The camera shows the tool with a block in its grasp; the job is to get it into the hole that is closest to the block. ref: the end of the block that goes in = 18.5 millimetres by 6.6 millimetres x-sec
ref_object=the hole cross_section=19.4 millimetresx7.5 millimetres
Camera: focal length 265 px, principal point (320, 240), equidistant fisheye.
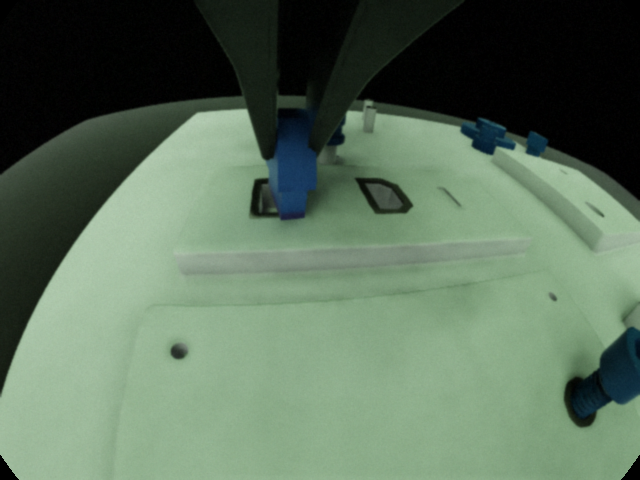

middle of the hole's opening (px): (271, 195)
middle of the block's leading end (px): (284, 200)
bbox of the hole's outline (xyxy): [257, 180, 284, 213]
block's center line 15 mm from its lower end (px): (288, 152)
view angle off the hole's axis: 60°
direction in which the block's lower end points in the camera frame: [-0.13, 0.75, 0.65]
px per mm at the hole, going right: 3.2
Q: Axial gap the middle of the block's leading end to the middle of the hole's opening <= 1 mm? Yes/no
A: yes
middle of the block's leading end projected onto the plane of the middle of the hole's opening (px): (284, 203)
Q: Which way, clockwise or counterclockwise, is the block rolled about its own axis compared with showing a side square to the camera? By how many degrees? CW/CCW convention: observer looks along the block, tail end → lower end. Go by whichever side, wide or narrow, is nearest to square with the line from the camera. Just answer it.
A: 15° counterclockwise
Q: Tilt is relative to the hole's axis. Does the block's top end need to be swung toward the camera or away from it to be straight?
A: The top end needs to be swung away from the camera.
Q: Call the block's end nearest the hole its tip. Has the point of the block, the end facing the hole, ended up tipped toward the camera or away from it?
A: Away from it
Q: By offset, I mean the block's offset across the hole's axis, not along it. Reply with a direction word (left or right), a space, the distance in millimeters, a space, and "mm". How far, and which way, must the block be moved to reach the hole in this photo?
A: left 4.0 mm
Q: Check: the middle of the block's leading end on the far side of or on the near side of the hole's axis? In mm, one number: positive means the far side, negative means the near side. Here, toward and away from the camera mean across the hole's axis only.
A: -4.8
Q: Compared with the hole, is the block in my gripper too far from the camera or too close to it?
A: It's too close to the camera.
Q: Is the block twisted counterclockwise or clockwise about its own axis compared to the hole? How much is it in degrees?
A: 11° counterclockwise
